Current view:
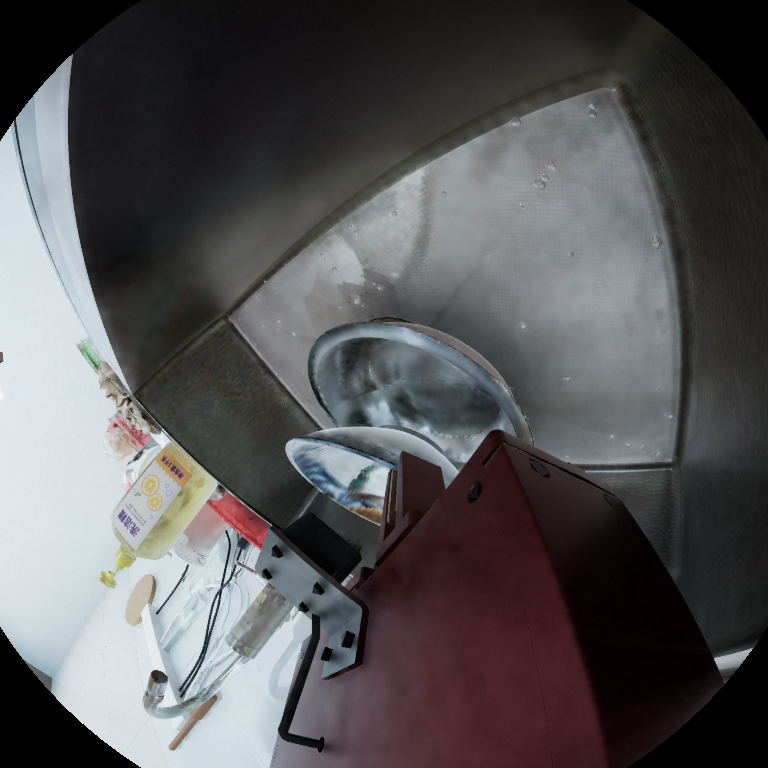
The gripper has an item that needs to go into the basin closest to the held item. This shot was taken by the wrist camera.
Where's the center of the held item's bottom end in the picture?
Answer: (409, 449)
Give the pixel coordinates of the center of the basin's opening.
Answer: (408, 428)
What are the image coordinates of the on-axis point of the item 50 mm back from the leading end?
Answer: (384, 502)
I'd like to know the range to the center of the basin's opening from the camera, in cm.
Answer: 28.2 cm
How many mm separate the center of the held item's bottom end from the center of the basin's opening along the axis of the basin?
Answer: 23 mm
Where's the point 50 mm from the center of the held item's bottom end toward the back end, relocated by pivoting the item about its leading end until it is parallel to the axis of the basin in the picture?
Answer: (379, 499)
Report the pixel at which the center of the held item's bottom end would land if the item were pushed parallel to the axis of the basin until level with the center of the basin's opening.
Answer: (420, 428)
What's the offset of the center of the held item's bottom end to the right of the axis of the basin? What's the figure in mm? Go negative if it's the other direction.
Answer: +9
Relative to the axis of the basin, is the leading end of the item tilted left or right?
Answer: left
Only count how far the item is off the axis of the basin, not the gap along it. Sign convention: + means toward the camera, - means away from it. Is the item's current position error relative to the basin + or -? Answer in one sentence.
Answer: The error is +.
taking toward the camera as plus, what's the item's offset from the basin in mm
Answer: +11 mm
